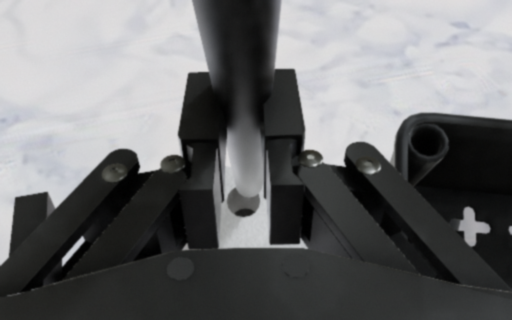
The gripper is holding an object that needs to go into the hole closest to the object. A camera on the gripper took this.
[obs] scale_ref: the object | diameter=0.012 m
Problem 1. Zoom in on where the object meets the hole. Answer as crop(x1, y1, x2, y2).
crop(200, 110, 340, 250)
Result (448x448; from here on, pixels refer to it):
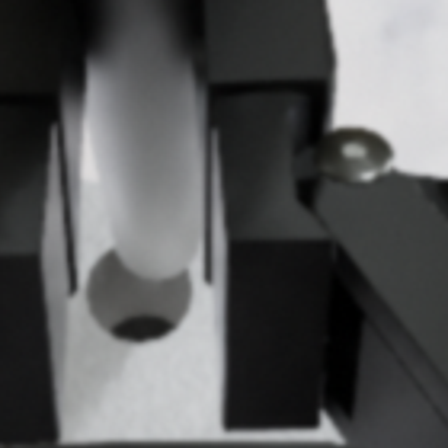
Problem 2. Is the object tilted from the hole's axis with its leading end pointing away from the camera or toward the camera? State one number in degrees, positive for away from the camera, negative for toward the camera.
12
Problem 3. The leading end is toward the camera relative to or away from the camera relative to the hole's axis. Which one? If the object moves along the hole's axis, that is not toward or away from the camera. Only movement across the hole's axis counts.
Away
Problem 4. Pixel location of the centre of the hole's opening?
(139, 290)
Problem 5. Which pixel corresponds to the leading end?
(157, 237)
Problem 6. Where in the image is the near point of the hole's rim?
(142, 342)
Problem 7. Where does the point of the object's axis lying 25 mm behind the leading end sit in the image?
(155, 207)
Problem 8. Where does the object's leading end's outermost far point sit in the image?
(154, 194)
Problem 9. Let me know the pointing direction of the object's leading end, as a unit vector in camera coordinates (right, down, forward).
[0.00, 0.20, 0.98]
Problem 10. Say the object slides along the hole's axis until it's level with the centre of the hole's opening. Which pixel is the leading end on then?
(158, 270)
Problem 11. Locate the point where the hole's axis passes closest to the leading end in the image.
(136, 258)
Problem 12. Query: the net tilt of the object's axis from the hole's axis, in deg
12
